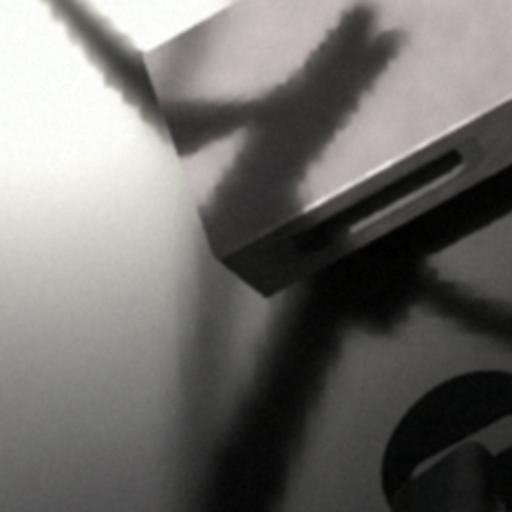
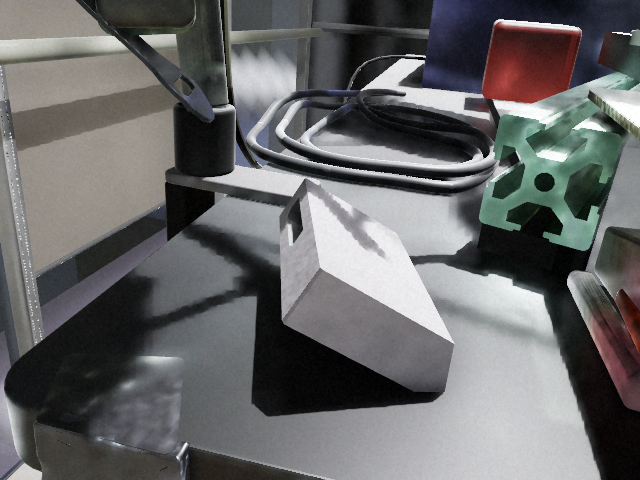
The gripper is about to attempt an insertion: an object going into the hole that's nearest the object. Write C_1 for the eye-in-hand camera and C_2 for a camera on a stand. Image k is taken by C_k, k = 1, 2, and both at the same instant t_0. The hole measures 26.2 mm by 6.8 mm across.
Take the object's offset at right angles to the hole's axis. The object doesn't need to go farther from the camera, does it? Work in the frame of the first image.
Yes, it does.

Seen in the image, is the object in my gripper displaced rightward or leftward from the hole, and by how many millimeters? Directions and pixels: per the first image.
Leftward, 1.5 mm

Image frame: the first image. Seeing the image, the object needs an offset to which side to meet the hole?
The right

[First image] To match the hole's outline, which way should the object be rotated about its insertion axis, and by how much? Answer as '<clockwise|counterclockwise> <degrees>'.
counterclockwise 2

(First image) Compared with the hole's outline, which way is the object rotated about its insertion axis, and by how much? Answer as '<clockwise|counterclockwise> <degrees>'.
clockwise 2

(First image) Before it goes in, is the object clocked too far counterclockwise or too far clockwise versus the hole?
clockwise

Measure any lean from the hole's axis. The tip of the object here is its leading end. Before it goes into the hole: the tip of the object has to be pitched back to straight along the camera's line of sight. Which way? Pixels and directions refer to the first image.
Toward the lens
